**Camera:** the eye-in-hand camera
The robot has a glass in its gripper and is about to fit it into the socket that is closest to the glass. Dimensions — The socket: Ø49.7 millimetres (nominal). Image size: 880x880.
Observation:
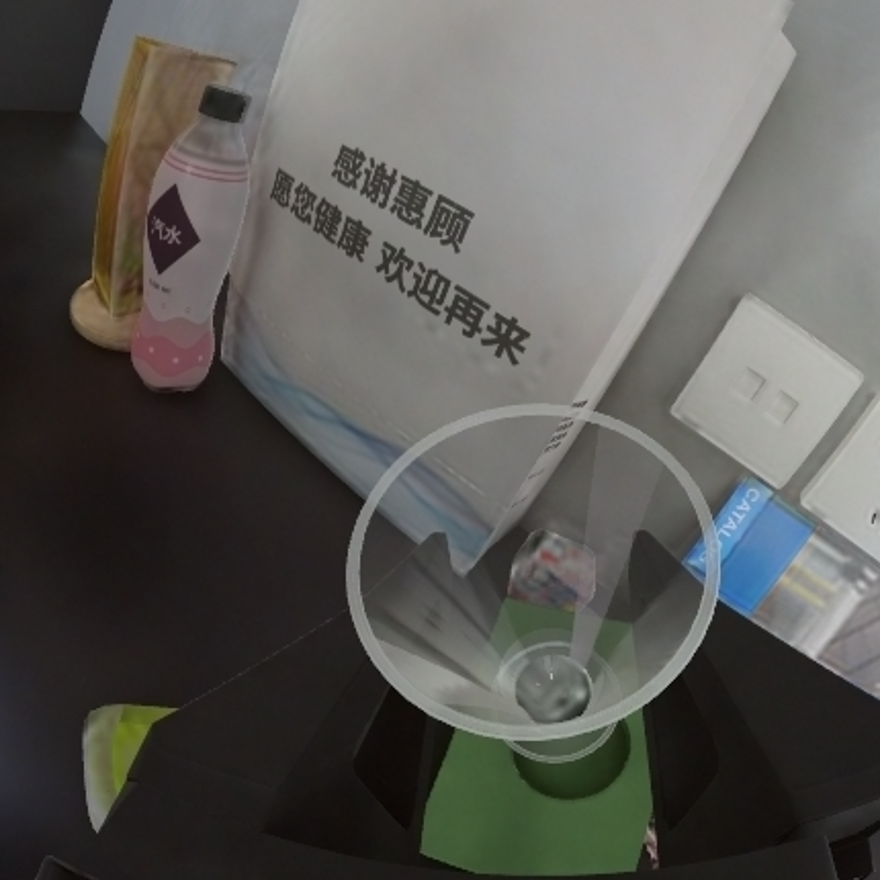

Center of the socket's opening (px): (569, 744)
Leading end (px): (555, 701)
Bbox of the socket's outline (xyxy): [509, 689, 630, 799]
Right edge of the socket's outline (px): (630, 739)
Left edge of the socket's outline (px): (508, 745)
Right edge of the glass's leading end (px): (621, 696)
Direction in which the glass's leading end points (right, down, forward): [0.08, 0.72, 0.69]
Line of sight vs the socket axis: 7 degrees

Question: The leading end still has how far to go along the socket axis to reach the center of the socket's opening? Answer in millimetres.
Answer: Can't tell exactly when looking along the axis: about 26 to 50 mm. A look from the side would settle it.
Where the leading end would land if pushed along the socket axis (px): (557, 717)
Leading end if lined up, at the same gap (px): (569, 732)

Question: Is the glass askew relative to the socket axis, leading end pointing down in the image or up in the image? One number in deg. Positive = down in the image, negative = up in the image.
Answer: -4

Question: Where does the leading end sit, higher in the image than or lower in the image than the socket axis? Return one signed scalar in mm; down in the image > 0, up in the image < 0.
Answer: -12

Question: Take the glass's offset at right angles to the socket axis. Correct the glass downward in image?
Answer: Yes

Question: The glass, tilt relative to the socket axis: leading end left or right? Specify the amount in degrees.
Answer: 0 degrees

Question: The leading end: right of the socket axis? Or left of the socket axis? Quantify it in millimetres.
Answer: 5 mm left
